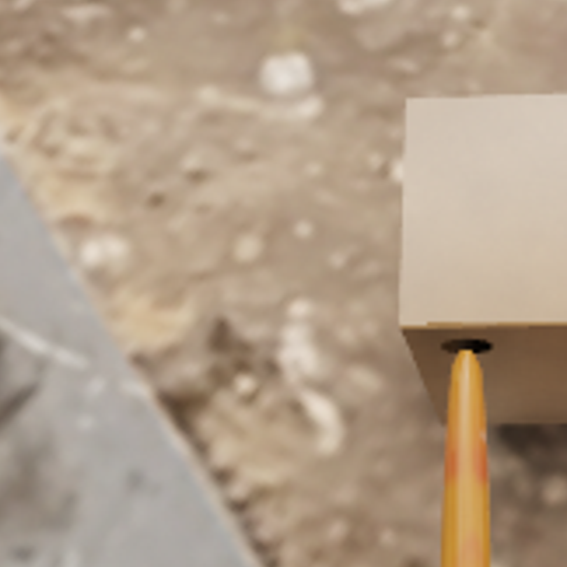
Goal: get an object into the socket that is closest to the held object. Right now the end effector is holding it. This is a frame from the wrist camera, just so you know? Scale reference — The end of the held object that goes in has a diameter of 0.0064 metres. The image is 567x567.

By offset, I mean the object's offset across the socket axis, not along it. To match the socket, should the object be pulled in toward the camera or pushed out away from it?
Pushed out
